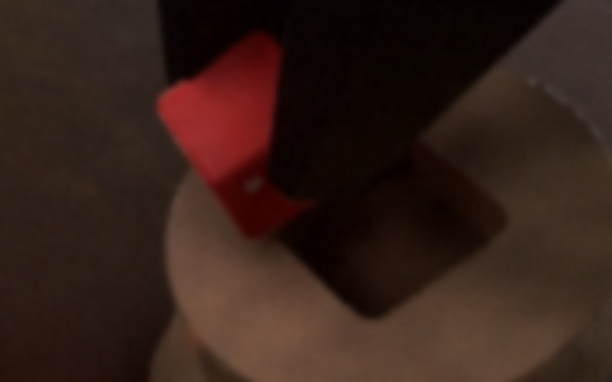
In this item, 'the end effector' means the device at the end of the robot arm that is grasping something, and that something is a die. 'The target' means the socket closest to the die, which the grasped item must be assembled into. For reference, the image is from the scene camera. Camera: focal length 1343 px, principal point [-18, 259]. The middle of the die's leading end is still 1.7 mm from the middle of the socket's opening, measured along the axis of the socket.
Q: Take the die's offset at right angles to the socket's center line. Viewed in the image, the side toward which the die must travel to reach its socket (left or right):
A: Right
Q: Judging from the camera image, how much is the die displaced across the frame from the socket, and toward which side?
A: 9.7 mm toward the left
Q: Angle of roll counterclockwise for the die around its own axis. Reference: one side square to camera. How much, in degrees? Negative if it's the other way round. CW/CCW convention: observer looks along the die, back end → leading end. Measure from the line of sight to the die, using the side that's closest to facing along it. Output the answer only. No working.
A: 3
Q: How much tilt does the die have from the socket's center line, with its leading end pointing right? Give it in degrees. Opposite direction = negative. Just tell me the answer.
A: 9
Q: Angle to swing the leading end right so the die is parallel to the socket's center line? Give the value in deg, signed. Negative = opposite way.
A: -9
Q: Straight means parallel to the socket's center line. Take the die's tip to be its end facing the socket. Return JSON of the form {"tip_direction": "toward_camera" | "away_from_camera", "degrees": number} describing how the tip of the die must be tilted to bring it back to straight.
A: {"tip_direction": "toward_camera", "degrees": 6}
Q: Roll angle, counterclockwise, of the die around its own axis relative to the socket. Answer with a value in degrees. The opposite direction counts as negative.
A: -10
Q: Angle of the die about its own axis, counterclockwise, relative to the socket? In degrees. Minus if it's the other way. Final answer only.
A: -10
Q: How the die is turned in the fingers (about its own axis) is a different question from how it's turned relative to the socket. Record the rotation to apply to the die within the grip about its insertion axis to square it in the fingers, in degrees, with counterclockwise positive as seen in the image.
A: +11°
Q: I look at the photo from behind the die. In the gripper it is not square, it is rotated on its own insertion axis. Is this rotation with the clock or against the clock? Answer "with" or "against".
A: with
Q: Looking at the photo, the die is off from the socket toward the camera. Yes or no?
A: No
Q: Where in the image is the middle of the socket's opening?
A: [383, 218]
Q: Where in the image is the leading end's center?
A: [276, 169]
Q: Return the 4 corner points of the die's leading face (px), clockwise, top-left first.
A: [194, 163], [300, 92], [364, 176], [251, 250]
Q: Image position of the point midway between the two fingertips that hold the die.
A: [245, 141]
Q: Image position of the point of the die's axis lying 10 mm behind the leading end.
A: [247, 122]
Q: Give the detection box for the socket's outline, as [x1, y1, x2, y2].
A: [255, 120, 520, 327]
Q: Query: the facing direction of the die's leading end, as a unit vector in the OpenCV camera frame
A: [0.47, 0.44, 0.77]
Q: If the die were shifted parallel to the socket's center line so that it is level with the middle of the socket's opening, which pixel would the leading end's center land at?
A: [279, 179]
